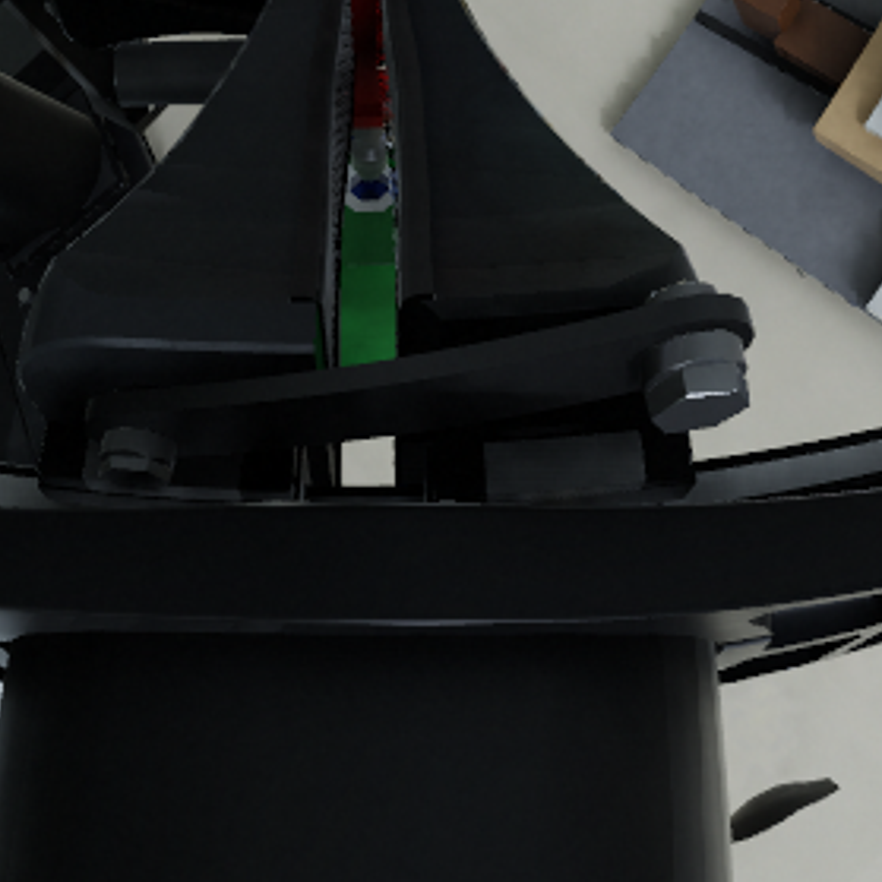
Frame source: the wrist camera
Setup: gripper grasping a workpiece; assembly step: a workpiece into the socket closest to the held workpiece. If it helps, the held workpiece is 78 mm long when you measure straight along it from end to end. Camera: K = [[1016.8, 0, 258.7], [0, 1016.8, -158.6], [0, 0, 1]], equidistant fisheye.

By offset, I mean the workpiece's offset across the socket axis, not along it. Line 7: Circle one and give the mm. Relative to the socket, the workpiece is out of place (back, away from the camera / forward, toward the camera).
Forward, toward the camera, 1.6 mm
